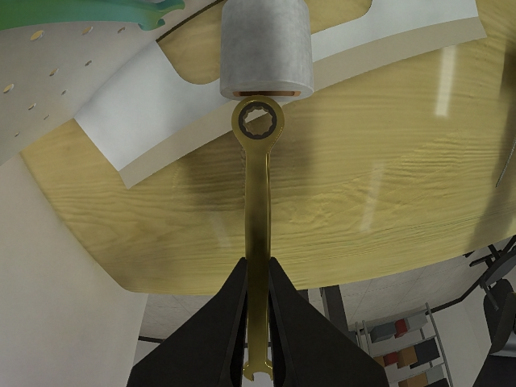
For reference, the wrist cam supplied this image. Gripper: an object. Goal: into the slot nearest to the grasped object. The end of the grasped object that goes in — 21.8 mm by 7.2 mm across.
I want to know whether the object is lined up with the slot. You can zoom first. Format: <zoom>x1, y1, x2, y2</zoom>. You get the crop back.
<zoom>100, 20, 350, 270</zoom>
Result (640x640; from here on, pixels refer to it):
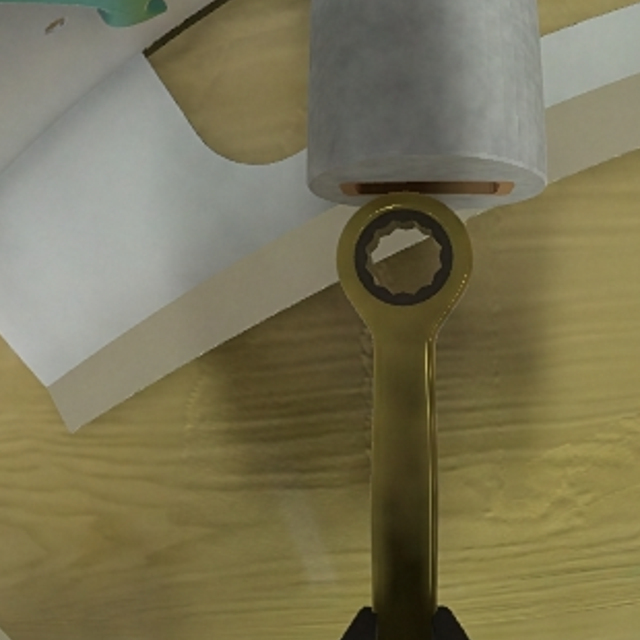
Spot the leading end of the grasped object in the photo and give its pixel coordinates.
(405, 194)
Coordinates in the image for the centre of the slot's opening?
(427, 187)
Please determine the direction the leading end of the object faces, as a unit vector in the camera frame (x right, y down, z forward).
[0.00, -0.99, -0.16]
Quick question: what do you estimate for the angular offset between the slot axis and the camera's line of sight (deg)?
76 degrees
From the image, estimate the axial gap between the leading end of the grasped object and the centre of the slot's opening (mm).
0.6 mm
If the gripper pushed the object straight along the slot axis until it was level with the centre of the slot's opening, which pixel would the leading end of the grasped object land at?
(405, 191)
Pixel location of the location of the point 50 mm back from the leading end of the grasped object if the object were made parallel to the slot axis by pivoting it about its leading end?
(407, 497)
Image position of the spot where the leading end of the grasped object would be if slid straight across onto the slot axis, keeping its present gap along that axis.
(427, 191)
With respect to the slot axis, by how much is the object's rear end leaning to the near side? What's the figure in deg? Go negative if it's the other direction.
+1
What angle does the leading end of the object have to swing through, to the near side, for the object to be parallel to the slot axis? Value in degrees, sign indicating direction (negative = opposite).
+1
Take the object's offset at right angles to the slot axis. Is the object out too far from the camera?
Yes
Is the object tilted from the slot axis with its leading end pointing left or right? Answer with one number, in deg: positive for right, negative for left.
+1
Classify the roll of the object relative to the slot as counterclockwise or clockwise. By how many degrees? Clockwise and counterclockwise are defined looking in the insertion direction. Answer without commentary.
Counterclockwise, 2 degrees
